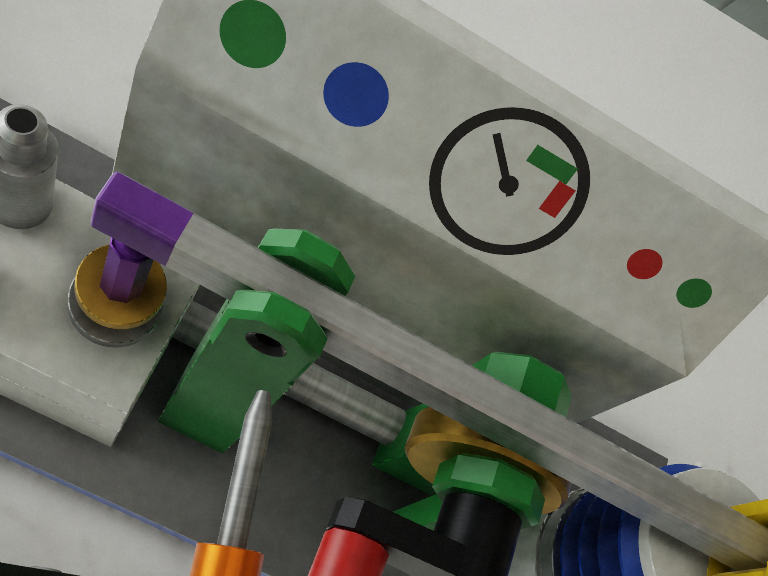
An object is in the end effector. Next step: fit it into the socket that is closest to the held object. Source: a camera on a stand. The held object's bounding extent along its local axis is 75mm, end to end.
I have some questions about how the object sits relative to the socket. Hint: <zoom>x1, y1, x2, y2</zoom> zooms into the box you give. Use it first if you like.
<zoom>140, 290, 400, 550</zoom>
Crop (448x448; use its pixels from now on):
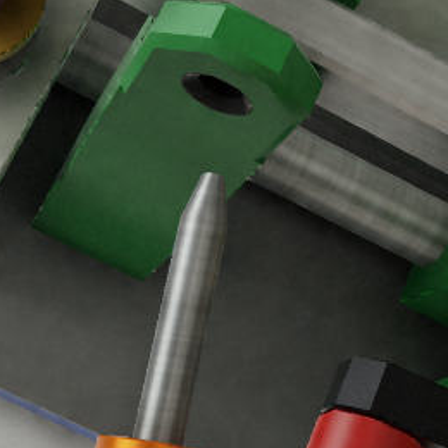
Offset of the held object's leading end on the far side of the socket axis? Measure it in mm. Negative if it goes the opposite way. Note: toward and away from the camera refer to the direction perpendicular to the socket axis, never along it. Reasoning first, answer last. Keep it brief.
Leading end at (213, 175), socket at (217, 94)
Gap along the axis ≈ 13.9 mm
Pushed straight in, it lands at (257, 84)
Its miss has a component of 25.9 px to the near side
Scale that way ≈ 3.05 px/mm
Offset = 25.9 / 3.05 = 8.5 mm
=> -8.5
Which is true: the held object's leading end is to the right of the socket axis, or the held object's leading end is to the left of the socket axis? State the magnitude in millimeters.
right, 4.3 mm
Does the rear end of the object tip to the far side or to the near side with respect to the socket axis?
far side
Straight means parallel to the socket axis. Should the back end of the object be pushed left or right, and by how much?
Left, 13°
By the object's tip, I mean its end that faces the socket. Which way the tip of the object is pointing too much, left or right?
It points too much to the left.
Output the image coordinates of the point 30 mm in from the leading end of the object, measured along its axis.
(162, 418)
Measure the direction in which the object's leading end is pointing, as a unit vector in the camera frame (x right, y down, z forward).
[0.15, -0.92, 0.37]
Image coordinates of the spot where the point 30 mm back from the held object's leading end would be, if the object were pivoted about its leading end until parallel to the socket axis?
(107, 397)
